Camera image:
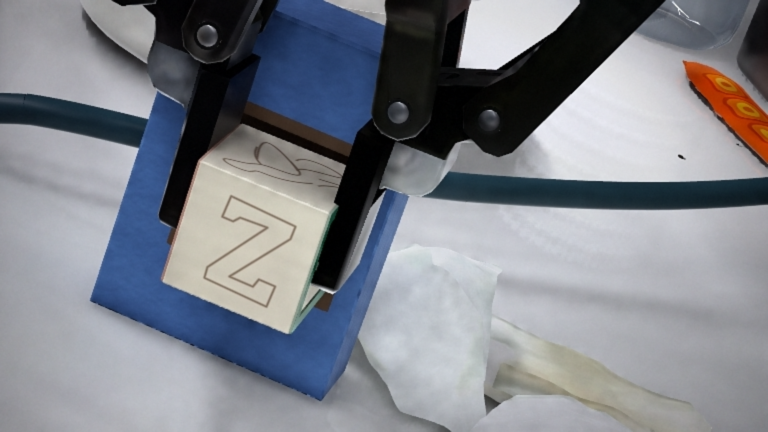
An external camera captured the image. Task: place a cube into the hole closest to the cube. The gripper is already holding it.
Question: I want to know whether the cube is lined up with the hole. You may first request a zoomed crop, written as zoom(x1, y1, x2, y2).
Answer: zoom(130, 0, 560, 430)
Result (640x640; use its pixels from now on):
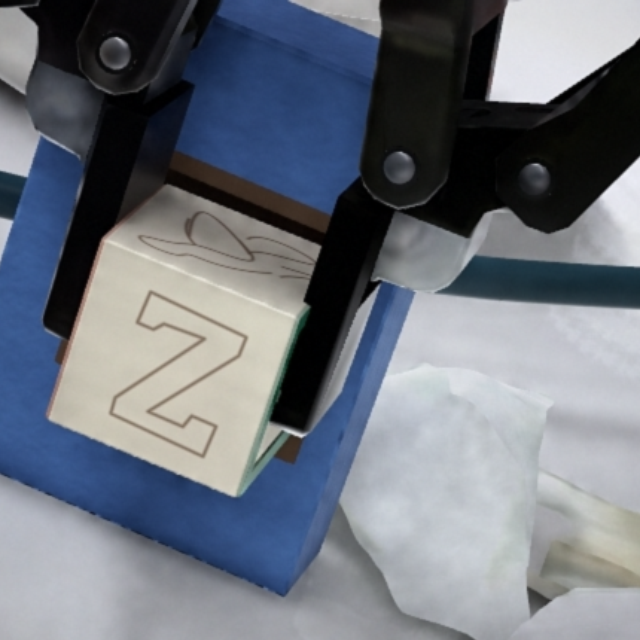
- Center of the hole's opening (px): [213, 299]
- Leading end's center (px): [229, 307]
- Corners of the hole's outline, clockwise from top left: [143, 157], [352, 244], [281, 440], [77, 353]
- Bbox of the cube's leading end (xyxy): [108, 181, 353, 432]
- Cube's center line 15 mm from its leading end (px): [200, 338]
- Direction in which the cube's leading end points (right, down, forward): [0.24, -0.30, 0.92]
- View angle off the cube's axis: 24°
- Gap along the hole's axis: 32.0 mm
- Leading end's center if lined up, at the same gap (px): [151, 357]
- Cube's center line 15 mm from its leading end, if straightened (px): [199, 335]
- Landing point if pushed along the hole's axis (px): [287, 251]
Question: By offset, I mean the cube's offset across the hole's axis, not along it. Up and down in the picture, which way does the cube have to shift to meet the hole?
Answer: Down
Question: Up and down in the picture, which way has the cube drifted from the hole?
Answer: Up
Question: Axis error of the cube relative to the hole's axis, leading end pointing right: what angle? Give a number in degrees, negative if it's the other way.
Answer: 0
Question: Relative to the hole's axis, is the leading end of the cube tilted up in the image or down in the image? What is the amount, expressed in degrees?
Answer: 1° up
